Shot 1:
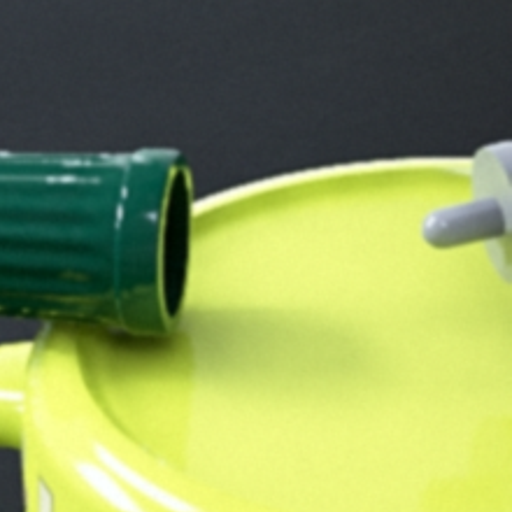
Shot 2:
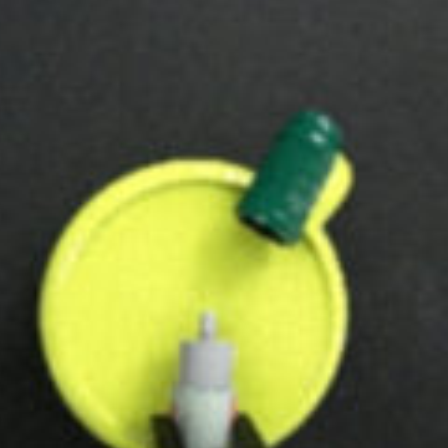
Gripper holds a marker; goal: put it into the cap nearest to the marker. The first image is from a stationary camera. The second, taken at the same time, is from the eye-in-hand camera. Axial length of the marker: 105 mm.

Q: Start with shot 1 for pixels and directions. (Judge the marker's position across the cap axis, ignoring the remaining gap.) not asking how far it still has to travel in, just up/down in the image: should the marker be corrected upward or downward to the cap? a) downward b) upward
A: a
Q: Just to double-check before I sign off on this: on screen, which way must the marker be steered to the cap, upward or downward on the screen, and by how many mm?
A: Downward, 2.1 mm
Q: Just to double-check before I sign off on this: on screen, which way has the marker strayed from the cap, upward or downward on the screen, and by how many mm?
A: Upward, 2.1 mm
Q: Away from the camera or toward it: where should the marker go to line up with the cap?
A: Away from it
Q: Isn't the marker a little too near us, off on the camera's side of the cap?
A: Yes
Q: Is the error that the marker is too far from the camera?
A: No
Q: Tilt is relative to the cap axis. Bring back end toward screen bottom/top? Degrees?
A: Toward screen bottom, 16°
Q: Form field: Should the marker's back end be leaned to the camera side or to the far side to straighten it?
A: The back end should be leaned 23° to the camera side.
